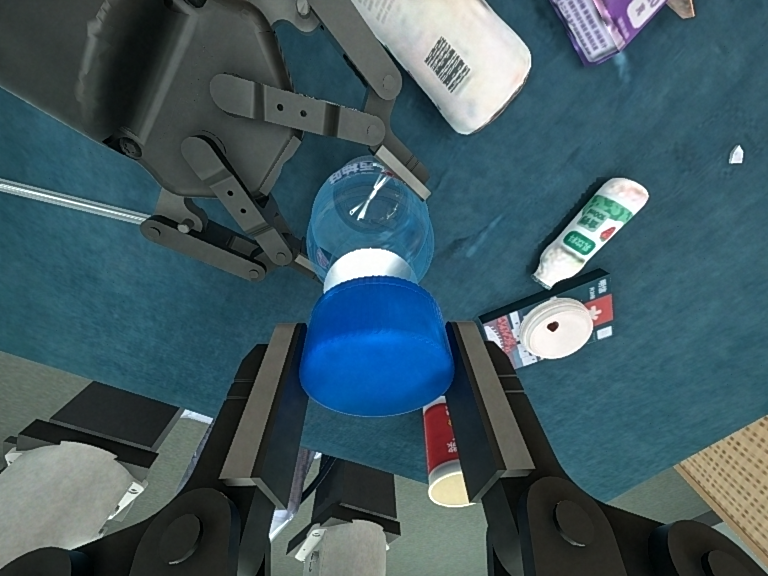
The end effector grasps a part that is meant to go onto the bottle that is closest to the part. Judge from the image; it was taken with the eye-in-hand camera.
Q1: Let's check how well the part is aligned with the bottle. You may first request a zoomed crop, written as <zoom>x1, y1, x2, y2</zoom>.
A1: <zoom>280, 200, 480, 400</zoom>
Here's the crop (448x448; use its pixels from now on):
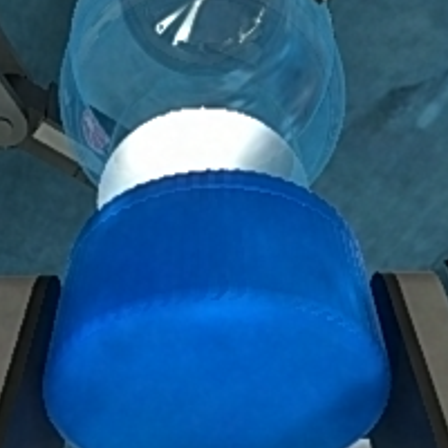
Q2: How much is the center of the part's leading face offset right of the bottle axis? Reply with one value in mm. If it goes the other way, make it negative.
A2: 1.5
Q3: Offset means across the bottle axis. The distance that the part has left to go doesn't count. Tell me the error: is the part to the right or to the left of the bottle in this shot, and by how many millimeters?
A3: To the right, 1.5 millimeters
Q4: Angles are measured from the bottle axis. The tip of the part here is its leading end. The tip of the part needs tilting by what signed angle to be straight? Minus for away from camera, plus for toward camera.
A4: -12.5°
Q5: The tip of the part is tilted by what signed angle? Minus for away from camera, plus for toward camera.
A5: +12.5°
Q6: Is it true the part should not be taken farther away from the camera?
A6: Yes
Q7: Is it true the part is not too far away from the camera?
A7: No
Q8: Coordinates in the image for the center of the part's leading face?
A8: (216, 280)
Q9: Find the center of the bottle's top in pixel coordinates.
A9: (204, 208)
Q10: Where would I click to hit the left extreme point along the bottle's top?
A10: (96, 210)
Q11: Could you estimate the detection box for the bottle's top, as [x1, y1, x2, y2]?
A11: [98, 108, 310, 293]
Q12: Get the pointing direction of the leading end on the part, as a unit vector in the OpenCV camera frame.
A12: [-0.04, -0.65, 0.76]
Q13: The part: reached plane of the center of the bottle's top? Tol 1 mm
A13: No
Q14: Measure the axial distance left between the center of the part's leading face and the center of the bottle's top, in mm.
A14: 14.5
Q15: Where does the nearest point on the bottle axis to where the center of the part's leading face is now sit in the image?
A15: (204, 260)
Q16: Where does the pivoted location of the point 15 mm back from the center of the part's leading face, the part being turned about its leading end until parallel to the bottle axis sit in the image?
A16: (218, 356)
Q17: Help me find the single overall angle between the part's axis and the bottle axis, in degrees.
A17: 12.5
